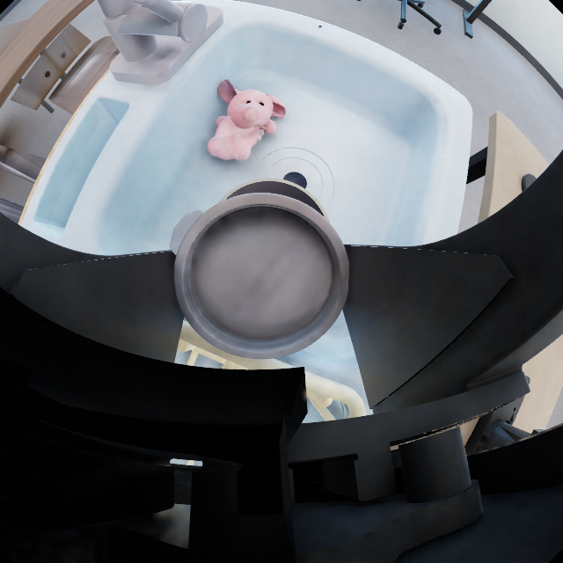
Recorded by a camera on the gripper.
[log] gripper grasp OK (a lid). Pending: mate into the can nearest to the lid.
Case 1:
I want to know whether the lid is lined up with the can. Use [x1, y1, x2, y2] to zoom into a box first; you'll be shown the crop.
[70, 110, 390, 430]
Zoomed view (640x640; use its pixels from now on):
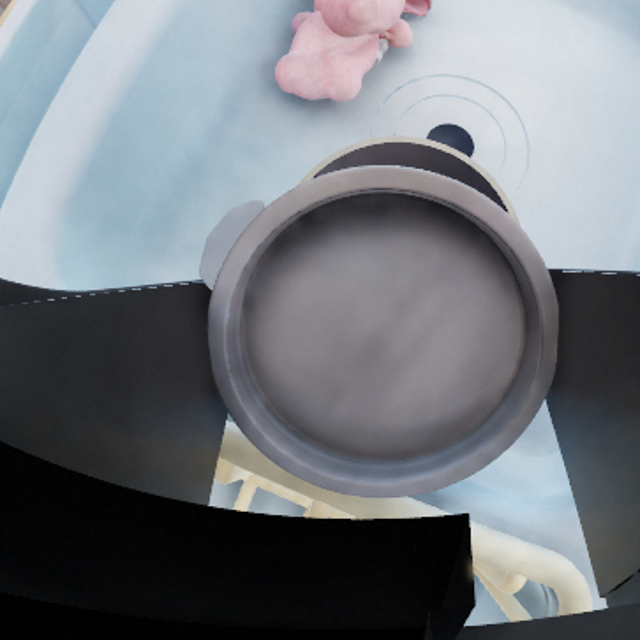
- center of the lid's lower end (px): (383, 336)
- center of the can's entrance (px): (399, 254)
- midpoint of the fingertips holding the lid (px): (378, 288)
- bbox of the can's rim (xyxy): [280, 142, 517, 375]
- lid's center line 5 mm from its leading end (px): (383, 345)
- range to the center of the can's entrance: 12.9 cm
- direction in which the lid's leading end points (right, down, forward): [-0.08, -0.34, 0.94]
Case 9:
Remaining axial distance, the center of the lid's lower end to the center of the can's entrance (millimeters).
Unclear from nearly end-on: roughly 10 to 24 mm. A look from the side would settle it.
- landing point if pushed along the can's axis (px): (382, 340)
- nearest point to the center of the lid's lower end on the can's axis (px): (404, 233)
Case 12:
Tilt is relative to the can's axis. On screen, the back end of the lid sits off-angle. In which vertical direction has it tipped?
Down
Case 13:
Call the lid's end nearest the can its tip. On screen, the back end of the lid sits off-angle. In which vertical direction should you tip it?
Up
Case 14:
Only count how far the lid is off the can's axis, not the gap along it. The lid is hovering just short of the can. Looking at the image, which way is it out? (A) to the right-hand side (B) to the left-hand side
B
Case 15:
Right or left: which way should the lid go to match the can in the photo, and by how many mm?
Right, 4.1 mm
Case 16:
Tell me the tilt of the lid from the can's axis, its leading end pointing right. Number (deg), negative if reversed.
0
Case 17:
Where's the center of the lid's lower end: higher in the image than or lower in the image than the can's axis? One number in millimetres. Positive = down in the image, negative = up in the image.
20.7
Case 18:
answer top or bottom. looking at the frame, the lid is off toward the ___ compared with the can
bottom
